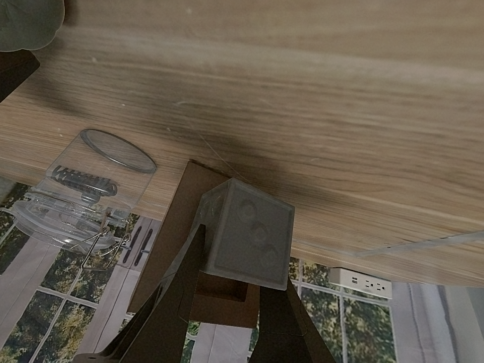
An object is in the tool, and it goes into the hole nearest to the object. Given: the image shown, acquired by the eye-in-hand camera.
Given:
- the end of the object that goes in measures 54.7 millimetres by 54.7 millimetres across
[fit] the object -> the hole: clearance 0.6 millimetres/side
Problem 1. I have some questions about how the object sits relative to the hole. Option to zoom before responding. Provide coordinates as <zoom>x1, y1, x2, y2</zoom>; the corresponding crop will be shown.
<zoom>90, 170, 280, 360</zoom>
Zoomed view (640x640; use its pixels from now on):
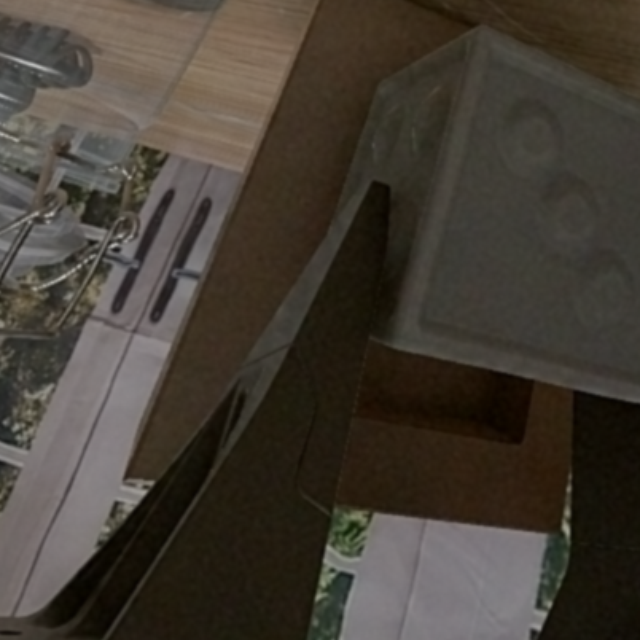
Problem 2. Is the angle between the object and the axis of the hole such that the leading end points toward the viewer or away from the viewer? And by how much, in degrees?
toward, 5°
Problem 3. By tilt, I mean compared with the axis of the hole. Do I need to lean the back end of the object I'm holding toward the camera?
Yes.
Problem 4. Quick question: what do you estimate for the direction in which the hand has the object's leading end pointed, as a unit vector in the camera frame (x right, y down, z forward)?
[-0.52, 0.25, 0.82]
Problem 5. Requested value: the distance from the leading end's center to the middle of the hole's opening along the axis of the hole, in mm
13.6 mm
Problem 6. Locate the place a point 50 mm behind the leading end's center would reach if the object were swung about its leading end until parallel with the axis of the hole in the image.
(538, 207)
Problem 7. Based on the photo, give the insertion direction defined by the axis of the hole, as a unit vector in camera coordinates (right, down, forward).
[-0.45, 0.28, 0.85]
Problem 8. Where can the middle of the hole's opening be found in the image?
(454, 309)
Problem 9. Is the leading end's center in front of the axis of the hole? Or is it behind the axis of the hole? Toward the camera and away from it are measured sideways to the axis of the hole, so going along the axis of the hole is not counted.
in front
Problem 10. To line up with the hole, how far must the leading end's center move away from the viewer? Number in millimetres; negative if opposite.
+11.0
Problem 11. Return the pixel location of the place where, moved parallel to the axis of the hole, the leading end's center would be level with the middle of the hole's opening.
(426, 219)
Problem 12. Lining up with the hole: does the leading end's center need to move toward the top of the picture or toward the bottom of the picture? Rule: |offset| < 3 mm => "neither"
down
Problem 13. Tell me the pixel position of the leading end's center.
(443, 217)
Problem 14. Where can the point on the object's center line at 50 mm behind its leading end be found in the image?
(557, 214)
